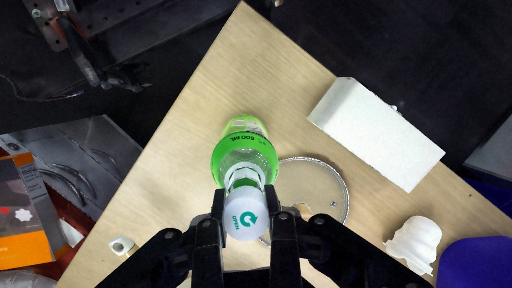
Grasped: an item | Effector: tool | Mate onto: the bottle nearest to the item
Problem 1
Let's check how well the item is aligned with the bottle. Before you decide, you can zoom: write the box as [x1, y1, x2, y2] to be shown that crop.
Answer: [190, 170, 290, 270]
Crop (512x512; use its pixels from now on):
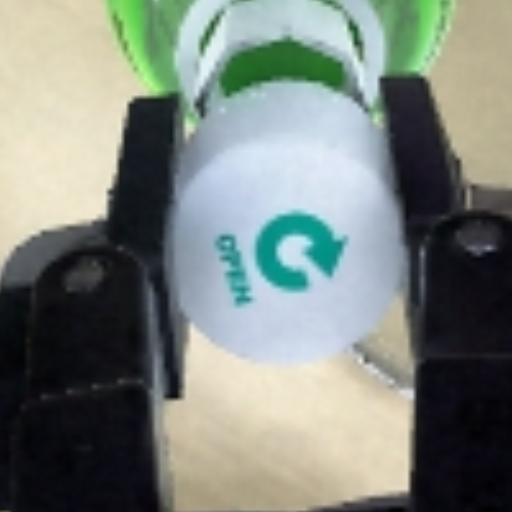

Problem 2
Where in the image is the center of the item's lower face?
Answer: (286, 184)

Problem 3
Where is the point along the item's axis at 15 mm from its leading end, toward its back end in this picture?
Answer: (286, 232)

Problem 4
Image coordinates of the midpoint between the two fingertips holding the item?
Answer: (285, 141)

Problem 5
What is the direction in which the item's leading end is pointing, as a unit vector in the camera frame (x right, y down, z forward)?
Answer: [-0.04, -0.15, 0.99]

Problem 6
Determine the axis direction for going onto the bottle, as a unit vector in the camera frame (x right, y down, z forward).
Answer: [-0.05, -0.23, 0.97]

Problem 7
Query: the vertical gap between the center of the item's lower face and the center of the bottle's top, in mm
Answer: 8.9 mm

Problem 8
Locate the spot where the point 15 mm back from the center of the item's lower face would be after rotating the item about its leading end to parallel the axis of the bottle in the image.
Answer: (287, 241)

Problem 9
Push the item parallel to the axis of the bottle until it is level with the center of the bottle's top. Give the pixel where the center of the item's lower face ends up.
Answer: (286, 154)

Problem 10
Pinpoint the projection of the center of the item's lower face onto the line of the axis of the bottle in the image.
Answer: (283, 137)

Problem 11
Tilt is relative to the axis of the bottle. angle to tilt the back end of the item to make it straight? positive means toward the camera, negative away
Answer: -5°

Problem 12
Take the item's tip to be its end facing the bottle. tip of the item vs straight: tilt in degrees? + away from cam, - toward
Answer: +5°

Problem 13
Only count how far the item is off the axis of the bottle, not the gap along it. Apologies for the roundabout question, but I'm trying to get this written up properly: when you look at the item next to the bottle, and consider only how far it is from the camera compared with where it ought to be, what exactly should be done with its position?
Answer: Move it closer to the camera

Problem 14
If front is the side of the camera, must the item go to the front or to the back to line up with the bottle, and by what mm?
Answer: To the front, 6.9 mm.
